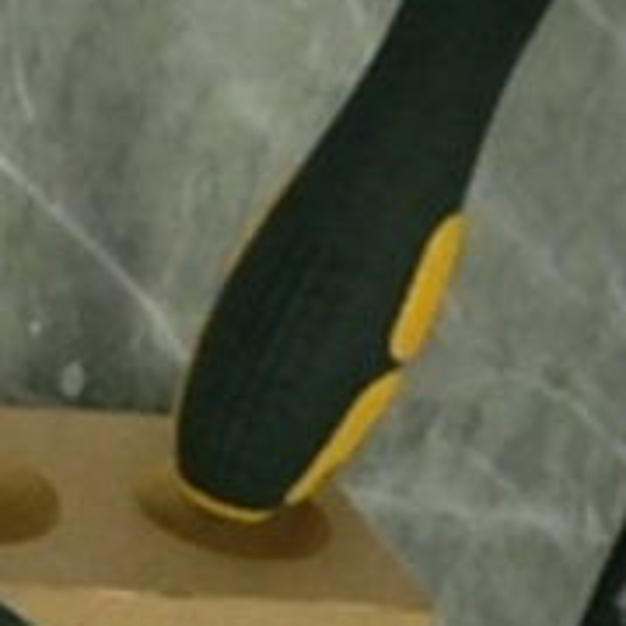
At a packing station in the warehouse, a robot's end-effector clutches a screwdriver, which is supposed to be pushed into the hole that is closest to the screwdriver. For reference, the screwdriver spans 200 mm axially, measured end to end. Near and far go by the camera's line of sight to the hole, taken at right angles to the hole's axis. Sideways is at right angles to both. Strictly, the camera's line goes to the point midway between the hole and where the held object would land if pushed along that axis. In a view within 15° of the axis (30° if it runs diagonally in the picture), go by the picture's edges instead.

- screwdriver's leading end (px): (222, 496)
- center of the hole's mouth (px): (227, 506)
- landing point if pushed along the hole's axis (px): (217, 510)
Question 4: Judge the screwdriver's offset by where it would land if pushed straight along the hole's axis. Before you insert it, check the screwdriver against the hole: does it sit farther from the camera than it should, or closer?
Closer
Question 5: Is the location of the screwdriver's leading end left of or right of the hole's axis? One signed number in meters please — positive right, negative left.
-0.001
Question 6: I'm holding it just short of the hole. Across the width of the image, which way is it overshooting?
To the left.
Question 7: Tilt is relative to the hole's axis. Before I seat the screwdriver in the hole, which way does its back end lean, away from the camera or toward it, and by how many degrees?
Away from the camera, by 5 degrees.
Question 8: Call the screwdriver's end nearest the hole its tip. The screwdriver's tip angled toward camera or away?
toward
